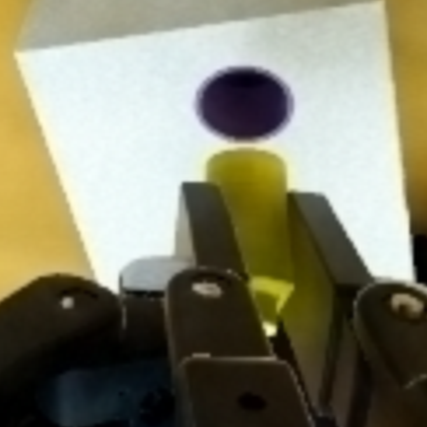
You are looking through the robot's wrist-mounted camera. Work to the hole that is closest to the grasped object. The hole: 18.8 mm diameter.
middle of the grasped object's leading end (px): (245, 167)
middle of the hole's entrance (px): (243, 105)
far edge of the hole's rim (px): (244, 139)
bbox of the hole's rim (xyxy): [200, 70, 288, 139]
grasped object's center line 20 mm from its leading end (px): (248, 265)
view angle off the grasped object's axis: 62 deg
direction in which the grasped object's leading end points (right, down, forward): [0.08, -0.80, 0.59]
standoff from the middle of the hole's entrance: 21.8 mm
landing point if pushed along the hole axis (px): (244, 99)
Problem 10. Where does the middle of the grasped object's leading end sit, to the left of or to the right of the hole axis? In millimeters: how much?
right, 0.2 mm
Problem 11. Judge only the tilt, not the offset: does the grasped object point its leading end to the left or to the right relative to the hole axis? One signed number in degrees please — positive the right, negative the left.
-1
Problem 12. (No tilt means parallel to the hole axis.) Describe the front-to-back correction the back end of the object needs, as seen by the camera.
Leaning toward the camera
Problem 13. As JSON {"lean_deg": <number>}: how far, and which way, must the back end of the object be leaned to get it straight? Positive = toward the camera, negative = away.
{"lean_deg": 21}
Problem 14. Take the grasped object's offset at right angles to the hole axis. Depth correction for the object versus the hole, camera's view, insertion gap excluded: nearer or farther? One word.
farther
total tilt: 21 deg
